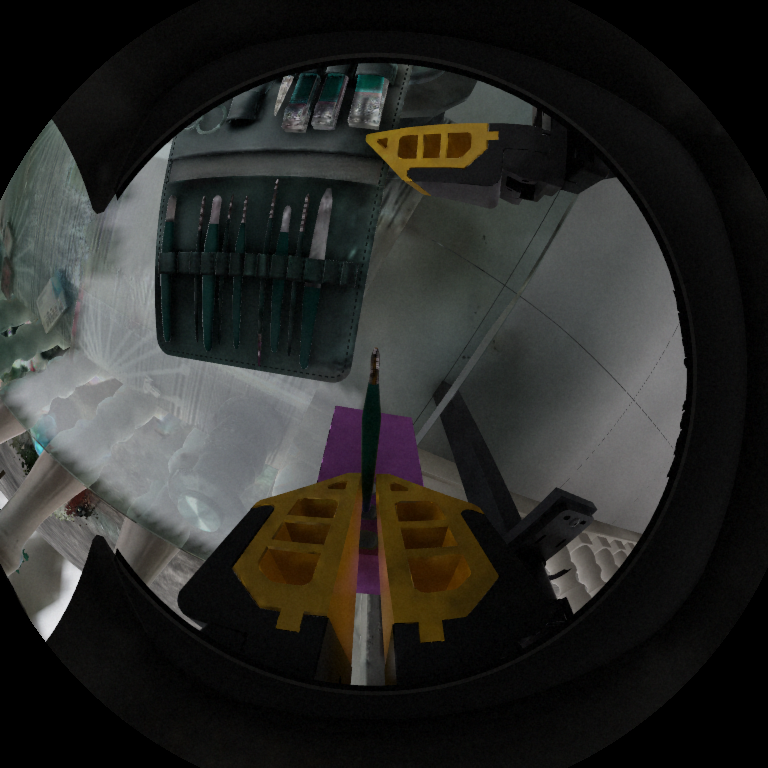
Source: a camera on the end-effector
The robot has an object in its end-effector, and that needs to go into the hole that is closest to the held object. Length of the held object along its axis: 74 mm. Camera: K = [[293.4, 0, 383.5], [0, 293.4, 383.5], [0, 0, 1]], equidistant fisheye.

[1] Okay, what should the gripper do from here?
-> Swing the object's tail end 4° right and 14° farther from the camera, pivoting on its leading end. Shift the object 1.9 mm farther from the camera. Then slide it straight in.
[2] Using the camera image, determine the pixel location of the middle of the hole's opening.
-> (365, 511)
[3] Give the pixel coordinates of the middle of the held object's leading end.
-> (365, 511)
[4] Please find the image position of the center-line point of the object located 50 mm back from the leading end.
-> (371, 426)
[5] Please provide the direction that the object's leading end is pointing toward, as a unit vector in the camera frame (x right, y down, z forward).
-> [-0.08, 0.78, 0.63]
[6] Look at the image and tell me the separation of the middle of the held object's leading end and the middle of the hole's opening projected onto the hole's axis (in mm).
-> 2.2 mm
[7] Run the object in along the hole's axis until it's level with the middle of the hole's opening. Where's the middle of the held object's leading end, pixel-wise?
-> (365, 514)
